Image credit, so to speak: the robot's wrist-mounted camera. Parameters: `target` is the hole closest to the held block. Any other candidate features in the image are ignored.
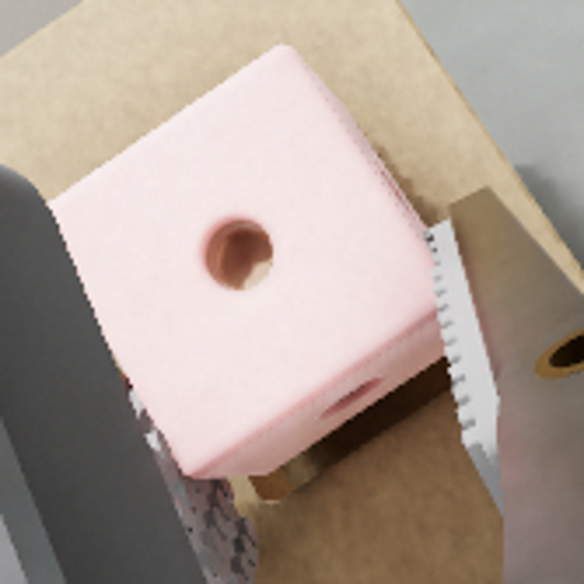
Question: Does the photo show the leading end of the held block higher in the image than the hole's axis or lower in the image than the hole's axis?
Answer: higher

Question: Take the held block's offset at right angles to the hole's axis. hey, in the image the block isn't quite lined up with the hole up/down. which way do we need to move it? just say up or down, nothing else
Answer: down

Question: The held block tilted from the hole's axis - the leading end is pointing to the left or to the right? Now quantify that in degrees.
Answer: left, 1°

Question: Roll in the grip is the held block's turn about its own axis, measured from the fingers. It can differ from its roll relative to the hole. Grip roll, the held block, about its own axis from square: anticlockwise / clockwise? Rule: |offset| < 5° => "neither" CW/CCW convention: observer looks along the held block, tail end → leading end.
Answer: anticlockwise

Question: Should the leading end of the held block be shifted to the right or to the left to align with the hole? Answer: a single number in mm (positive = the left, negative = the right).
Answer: -1
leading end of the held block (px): (302, 286)
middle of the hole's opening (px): (310, 309)
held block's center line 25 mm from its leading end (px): (248, 259)
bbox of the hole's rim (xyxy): [128, 117, 505, 508]
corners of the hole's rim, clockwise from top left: (128, 267), (354, 117), (505, 353), (265, 508)
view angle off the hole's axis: 13°
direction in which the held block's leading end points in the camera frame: [0.21, 0.24, 0.95]
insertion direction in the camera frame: [0.23, 0.23, 0.95]
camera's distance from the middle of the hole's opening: 18.0 cm
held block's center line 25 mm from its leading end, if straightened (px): (245, 260)
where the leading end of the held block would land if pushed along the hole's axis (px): (303, 286)
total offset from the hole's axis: 3 mm
